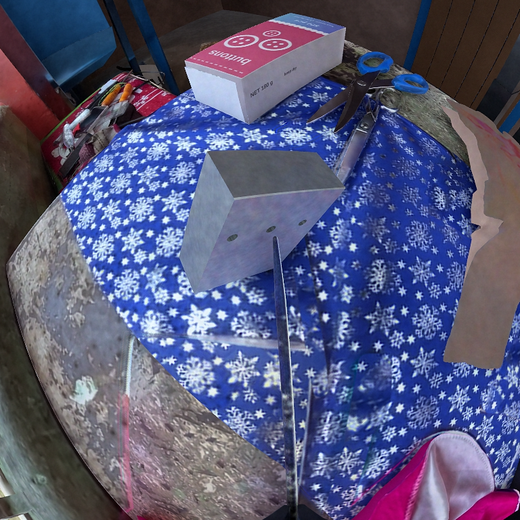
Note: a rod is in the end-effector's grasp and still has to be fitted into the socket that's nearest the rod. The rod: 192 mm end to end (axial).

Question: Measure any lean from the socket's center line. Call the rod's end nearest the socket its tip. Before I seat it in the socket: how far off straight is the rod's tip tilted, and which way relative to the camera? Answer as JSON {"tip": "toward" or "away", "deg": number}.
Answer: {"tip": "away", "deg": 10}

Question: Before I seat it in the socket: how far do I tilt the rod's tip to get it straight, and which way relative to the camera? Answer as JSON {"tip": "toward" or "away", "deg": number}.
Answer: {"tip": "toward", "deg": 10}

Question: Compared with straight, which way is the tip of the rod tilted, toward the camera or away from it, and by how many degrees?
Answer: Away from the camera, 10°

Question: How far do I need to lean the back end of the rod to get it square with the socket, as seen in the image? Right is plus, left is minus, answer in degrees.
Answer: 22°
